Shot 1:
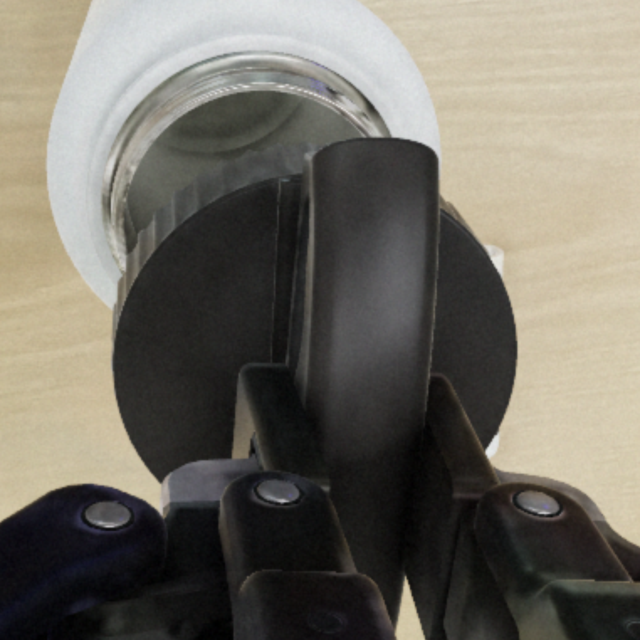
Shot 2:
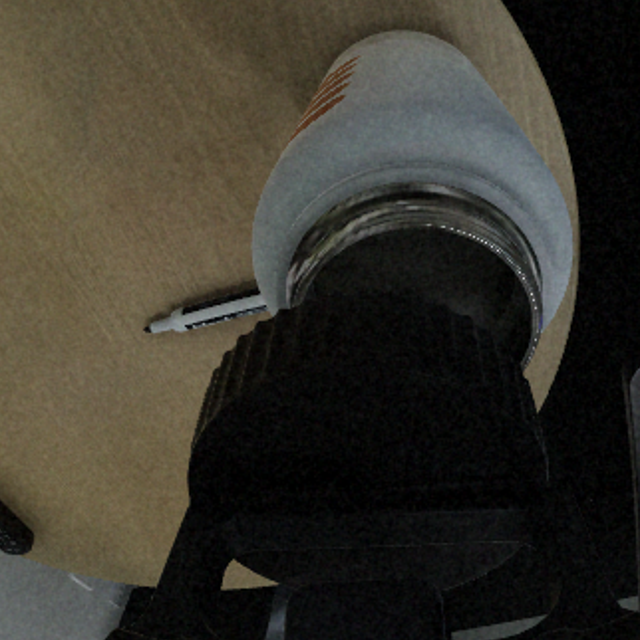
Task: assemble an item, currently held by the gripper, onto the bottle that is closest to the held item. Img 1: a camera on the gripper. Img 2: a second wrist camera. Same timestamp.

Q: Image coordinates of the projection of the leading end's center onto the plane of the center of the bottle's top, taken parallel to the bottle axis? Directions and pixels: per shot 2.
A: [372, 358]
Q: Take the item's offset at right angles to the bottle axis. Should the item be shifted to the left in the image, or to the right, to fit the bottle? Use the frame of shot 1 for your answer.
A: It should be shifted to the left.
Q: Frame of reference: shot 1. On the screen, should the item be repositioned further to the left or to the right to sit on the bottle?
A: It should be repositioned further to the left.
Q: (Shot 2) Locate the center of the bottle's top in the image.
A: [416, 334]
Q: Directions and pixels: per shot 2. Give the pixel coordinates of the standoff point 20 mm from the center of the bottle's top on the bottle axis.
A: [419, 390]
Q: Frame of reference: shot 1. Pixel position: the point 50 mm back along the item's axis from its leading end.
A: [341, 452]
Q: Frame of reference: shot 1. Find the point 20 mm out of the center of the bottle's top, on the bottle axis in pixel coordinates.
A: [268, 258]
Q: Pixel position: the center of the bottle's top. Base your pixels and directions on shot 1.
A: [259, 225]
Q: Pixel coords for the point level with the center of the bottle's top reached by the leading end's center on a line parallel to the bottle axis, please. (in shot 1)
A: [287, 276]
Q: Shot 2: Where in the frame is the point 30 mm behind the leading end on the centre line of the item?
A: [367, 553]
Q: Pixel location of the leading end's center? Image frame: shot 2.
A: [369, 433]
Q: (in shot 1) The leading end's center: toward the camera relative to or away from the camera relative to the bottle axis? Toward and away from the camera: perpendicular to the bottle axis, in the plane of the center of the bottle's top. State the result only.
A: away
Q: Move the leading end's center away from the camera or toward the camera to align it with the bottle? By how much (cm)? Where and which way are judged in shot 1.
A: toward, 1.23 cm
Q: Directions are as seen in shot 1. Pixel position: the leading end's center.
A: [302, 325]
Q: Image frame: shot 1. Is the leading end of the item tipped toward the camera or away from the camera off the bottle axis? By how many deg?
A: away, 1°
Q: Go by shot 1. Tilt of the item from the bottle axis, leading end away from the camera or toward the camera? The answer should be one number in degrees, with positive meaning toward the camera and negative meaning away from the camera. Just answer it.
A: -1
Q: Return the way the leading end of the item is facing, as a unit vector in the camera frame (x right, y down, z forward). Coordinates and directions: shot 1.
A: [-0.04, -0.34, 0.94]
